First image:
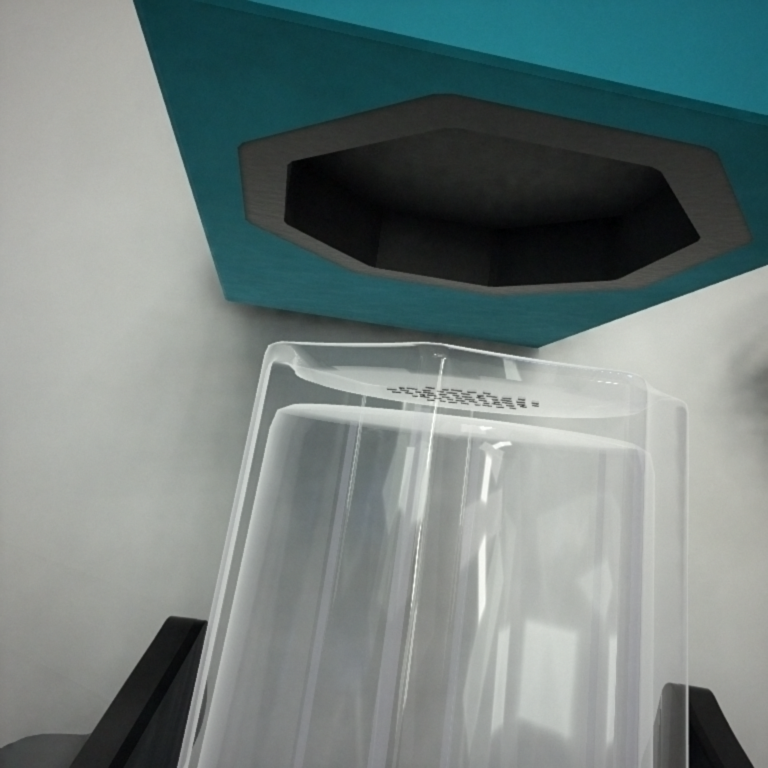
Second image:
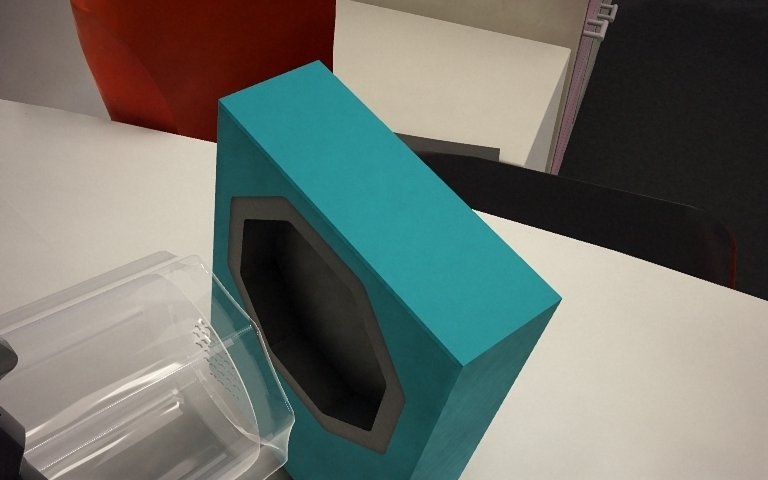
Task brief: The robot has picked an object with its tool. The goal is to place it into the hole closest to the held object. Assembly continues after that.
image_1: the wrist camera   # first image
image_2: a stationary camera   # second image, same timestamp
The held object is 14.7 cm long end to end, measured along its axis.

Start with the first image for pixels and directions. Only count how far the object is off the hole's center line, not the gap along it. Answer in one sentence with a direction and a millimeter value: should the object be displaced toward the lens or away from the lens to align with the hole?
It should be displaced 7 mm away from the lens.

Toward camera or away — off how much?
7 mm toward the camera.

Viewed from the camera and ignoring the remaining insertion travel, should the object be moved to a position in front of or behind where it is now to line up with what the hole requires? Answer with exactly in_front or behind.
behind
